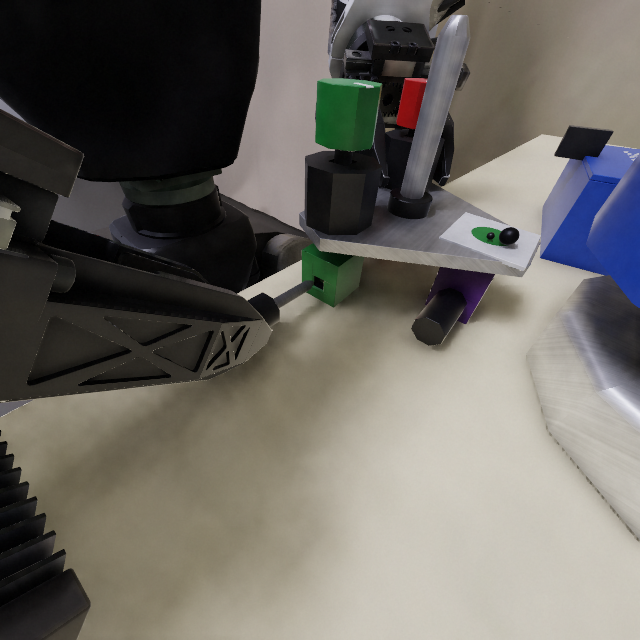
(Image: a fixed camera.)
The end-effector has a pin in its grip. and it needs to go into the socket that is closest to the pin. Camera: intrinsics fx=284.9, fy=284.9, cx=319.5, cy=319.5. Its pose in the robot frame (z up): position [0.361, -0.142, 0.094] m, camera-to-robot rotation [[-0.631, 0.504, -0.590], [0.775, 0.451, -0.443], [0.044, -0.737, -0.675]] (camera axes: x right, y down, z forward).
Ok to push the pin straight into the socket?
Not yet. Swing the pin's back end 2.9 degrees toward the bottom of the picture and 2.9 degrees away from the viewer, pivoting on its leading end. Shift the pin 2.1 mm toward the bottom of the picture and 1.5 mm away from the viewer. Then guide it straight in.
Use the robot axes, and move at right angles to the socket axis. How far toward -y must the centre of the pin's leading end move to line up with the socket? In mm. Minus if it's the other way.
-0.6
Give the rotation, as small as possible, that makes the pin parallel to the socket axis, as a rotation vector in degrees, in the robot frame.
[0, 4, 0]
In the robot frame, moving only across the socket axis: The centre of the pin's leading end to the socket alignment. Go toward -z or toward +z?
-z
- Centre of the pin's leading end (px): (312, 282)
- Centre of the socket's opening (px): (318, 283)
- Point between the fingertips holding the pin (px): (245, 333)
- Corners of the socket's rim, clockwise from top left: (313, 275), (323, 280), (322, 291), (313, 286)
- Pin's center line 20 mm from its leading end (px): (284, 299)
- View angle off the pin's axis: 48.6 degrees
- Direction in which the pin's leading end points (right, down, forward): [0.63, -0.46, 0.62]
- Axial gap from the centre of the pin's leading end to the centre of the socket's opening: 3.4 mm
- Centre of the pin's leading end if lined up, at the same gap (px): (313, 286)
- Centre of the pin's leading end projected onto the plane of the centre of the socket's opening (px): (317, 279)
